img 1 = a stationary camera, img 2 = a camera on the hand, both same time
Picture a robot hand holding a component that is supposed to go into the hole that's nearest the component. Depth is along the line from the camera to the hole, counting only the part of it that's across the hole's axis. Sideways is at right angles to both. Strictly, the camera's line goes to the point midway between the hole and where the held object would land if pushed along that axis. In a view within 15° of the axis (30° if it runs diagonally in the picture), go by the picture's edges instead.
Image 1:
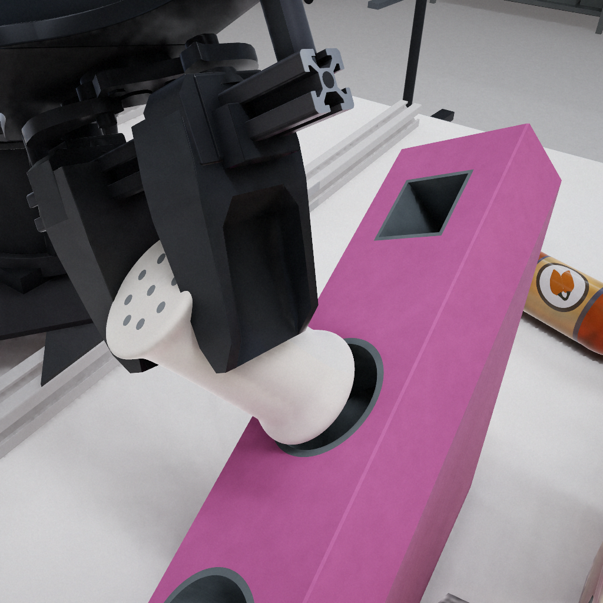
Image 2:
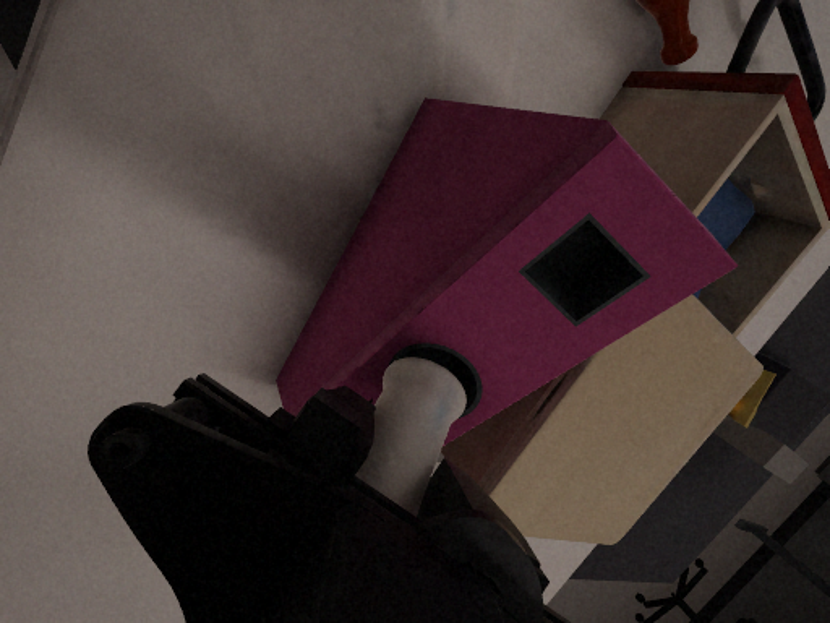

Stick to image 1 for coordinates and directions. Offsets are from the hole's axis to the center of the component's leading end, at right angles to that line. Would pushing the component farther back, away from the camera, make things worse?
Yes
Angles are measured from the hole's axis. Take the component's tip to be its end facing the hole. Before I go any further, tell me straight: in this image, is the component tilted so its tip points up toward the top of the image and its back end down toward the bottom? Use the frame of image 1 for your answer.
Yes
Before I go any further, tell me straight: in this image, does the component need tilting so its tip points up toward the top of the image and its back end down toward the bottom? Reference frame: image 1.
No
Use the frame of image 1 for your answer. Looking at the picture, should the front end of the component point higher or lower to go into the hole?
lower
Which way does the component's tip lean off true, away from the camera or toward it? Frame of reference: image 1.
Away
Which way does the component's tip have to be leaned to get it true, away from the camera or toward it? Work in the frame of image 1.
Toward
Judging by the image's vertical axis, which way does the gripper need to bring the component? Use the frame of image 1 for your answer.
Up
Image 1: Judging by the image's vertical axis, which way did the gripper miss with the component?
Down
